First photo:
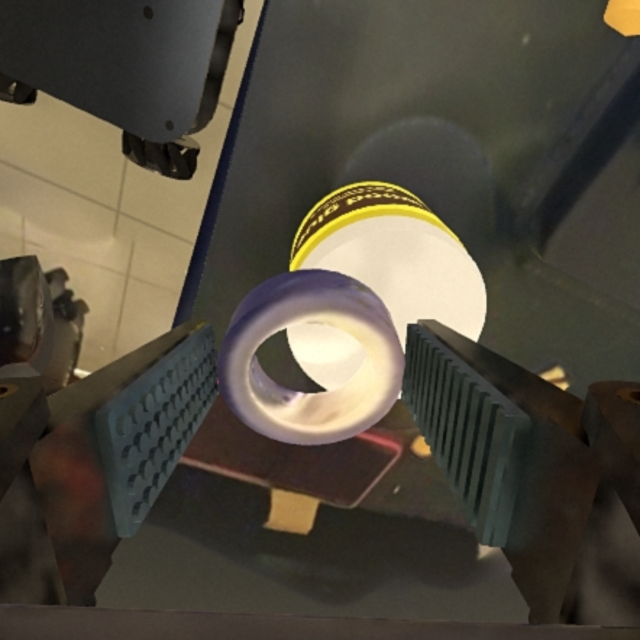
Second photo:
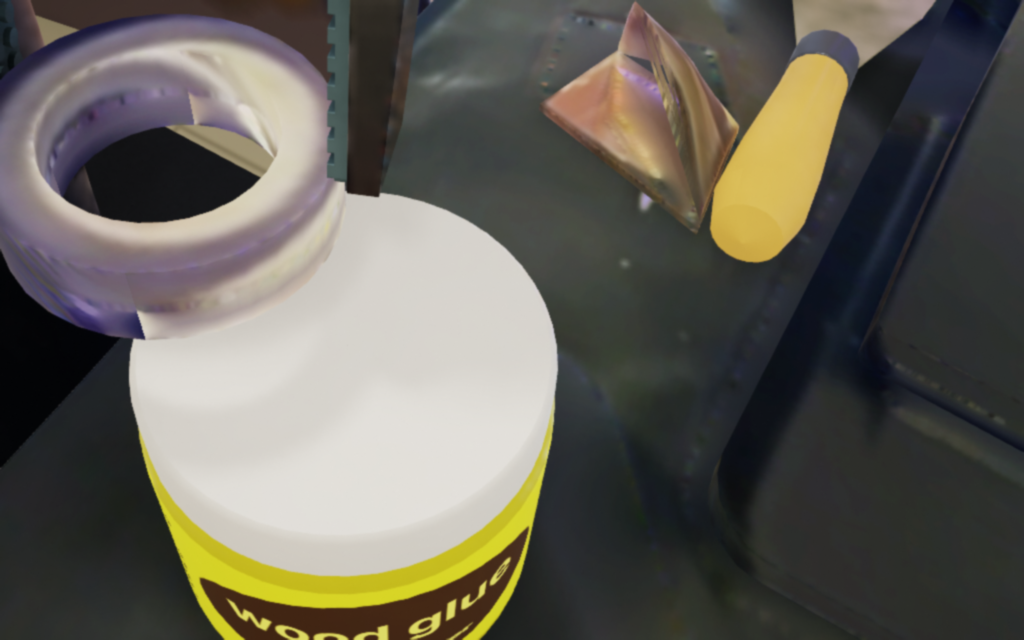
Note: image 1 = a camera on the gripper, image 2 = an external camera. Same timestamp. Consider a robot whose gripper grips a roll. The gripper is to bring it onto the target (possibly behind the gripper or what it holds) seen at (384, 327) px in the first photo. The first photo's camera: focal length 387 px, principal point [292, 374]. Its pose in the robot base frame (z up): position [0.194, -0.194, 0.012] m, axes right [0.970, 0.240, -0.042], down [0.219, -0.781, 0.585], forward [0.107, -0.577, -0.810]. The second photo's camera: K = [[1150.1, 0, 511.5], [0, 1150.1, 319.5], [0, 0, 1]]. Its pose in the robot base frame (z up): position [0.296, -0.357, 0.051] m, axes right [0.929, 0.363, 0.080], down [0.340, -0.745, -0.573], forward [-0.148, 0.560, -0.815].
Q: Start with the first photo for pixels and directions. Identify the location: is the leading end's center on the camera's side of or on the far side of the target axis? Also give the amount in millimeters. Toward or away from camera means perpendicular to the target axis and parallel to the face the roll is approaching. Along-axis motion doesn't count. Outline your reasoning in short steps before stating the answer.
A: The first photo: leading end at [310, 348], target at [384, 327]
The second photo: leading end at [177, 205], target at [347, 345]
Let g be the gap along the axis, d the offset away from the first photo's camera, and s the offset to the right in the first photo
s ≈ -26.5 mm
In the first photo it looks -0.7 mm out along the axis: 0.51 g + 0.85 d + 0.15 s = -0.7
In the second photo it looks 24.6 mm out along the axis: 0.56 g - 0.83 d - 0.04 s = 24.6
Solving: g = 25.3 mm, d = -11.3 mm
So: 11.3 mm to the camera's side
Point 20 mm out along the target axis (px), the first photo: [392, 356]
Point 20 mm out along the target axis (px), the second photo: [343, 277]
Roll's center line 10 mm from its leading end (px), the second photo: [167, 162]
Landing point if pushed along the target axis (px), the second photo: [199, 297]
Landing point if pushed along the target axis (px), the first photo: [310, 313]
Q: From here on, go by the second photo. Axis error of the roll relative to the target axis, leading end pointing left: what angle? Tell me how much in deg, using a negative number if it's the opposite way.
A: +1
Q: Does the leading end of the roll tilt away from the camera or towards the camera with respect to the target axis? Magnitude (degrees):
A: 0°
